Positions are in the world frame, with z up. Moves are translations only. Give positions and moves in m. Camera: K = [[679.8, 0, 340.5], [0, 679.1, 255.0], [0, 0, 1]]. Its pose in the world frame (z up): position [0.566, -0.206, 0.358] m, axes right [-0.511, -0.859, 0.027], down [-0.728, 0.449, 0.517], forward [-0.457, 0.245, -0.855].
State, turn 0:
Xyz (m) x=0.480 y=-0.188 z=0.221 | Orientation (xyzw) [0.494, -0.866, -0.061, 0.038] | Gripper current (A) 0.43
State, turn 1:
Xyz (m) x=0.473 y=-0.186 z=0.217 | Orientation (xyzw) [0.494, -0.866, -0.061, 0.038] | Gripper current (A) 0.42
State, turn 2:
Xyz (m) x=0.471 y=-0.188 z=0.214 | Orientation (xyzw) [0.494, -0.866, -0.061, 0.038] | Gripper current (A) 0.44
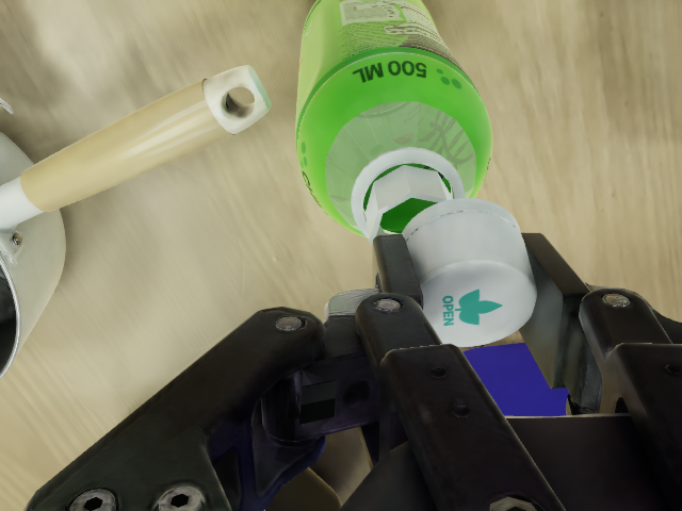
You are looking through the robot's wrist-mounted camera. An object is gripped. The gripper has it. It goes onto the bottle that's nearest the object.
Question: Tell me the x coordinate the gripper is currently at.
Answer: 0.471 m
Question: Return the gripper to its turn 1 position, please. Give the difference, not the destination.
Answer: x=0.002 y=0.002 z=0.003
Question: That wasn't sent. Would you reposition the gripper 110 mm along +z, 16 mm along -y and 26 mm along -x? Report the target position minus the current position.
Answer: x=-0.026 y=-0.016 z=0.110
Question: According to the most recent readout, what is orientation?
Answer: [0.494, -0.866, -0.061, 0.038]
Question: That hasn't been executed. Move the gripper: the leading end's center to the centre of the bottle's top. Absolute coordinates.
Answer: x=0.473 y=-0.179 z=0.203
